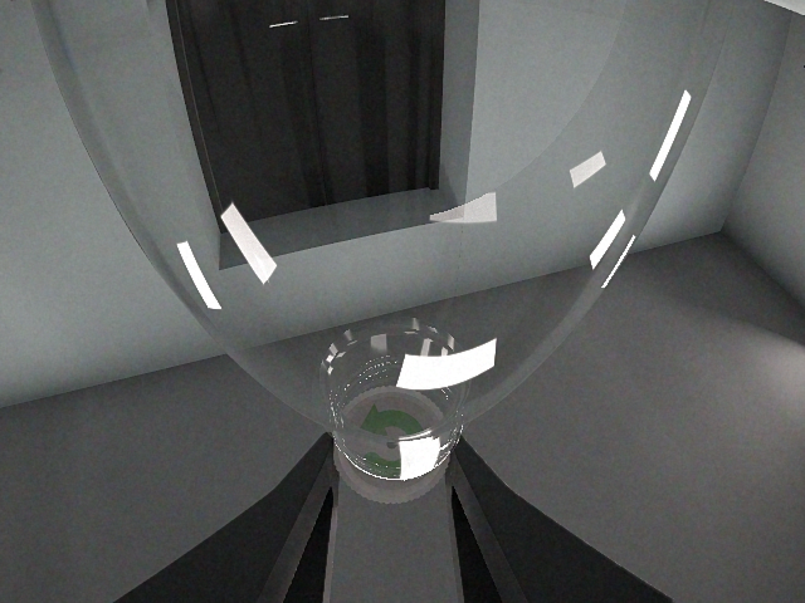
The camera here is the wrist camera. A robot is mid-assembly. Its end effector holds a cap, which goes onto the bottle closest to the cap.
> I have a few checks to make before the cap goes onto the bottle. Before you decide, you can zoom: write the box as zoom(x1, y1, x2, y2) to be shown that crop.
zoom(240, 350, 490, 600)
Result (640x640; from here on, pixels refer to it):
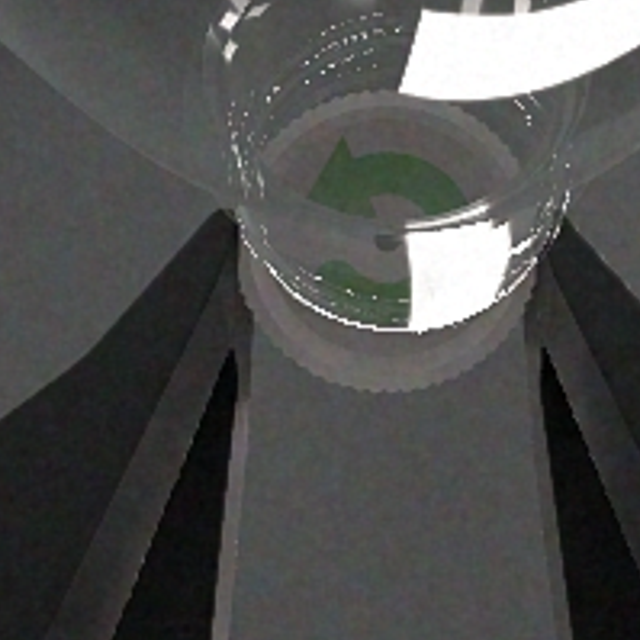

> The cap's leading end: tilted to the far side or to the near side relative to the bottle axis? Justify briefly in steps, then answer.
Leading end at (386, 241)
10 mm back along its center line: (387, 239)
If it were straight, that would be at (389, 280)
The difference has a component of 37.2 px to the far side
At about 8.12 px/mm, that's 37.2 / 8.12 = 4.6 mm
Its tail end leans asin(4.6 / 10) = 27° that way, so its leading end points to the near side
Final answer: near side

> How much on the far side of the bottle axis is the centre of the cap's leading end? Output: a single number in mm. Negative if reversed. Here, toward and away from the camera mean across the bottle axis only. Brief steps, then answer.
Leading end at (386, 241), bottle at (400, 190)
Gap along the axis ≈ 13.9 mm
Pushed straight on, it lands at (382, 175)
Its miss has a component of 15.7 px to the far side
Scale that way ≈ 9.66 px/mm
Offset = 15.7 / 9.66 = 1.6 mm
Final answer: 1.6
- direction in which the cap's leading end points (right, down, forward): [0.02, -0.32, -0.95]
